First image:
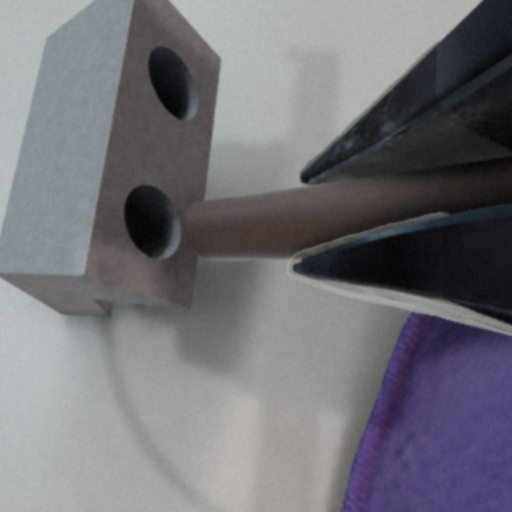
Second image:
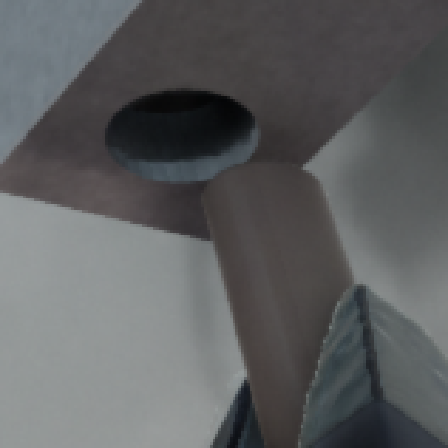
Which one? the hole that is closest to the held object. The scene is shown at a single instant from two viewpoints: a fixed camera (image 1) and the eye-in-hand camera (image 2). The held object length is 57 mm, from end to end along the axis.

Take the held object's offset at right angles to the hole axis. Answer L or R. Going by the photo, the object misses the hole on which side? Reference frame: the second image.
R

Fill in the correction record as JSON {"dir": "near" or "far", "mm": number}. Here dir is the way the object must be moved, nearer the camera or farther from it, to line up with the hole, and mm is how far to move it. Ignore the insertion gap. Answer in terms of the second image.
{"dir": "near", "mm": 7}
